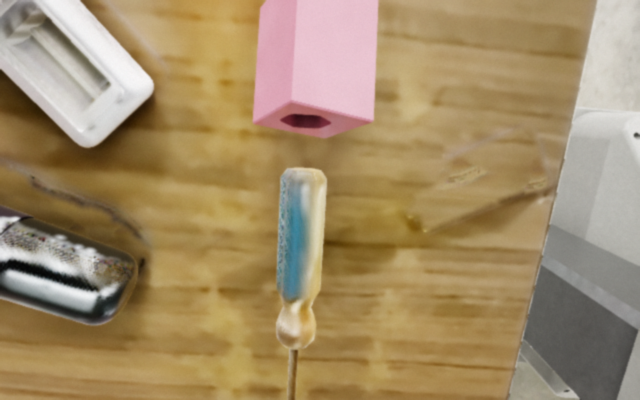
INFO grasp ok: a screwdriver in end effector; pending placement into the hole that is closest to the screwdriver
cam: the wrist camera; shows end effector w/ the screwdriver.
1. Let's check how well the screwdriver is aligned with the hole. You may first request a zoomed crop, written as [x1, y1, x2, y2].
[180, 30, 480, 330]
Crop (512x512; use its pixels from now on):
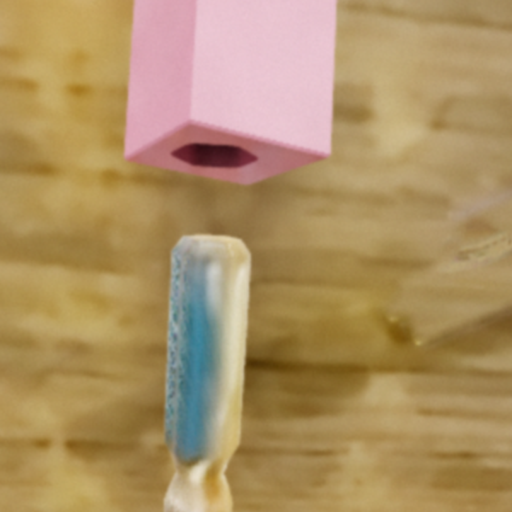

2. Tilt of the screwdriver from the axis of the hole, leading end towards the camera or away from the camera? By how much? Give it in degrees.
towards, 15°

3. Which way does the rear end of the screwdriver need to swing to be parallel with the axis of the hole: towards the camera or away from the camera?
towards

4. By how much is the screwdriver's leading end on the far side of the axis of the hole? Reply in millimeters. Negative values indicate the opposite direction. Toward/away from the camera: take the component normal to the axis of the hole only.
-4.1

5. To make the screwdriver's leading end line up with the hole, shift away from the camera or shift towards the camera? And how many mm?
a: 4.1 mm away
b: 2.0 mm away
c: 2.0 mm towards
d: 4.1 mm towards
a
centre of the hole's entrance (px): (214, 156)
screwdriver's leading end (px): (212, 235)
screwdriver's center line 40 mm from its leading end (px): (201, 452)
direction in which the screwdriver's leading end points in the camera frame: [0.06, -0.98, -0.18]
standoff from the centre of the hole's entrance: 15.1 mm
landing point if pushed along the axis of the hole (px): (216, 150)
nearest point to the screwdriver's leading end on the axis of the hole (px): (210, 238)
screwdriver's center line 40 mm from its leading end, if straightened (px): (199, 471)
